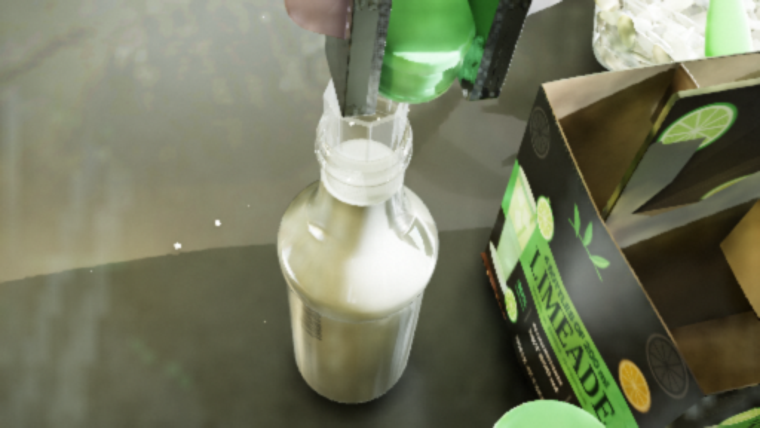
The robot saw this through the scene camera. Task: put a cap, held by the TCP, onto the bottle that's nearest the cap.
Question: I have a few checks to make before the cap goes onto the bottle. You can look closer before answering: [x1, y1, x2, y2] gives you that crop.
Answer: [230, 0, 530, 300]
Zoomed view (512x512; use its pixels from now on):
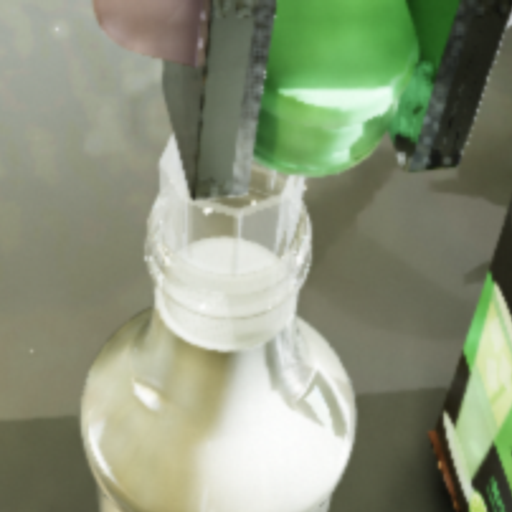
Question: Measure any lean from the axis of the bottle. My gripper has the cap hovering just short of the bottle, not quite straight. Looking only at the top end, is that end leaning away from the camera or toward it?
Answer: Toward the camera.
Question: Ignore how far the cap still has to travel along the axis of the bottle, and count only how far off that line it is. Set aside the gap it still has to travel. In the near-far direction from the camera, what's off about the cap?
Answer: It's too far from the camera.
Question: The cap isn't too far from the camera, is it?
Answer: Yes, it is.
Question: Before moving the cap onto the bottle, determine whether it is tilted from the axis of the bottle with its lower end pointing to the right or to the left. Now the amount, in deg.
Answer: 6° left
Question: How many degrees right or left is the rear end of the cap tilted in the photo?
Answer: 6° right.
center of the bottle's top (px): (233, 160)
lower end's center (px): (301, 98)
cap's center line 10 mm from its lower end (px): (314, 55)
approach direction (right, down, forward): [-0.06, 0.54, 0.84]
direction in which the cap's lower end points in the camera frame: [-0.14, 0.35, 0.93]
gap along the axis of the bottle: 0.0047 m
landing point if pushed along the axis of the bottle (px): (298, 122)
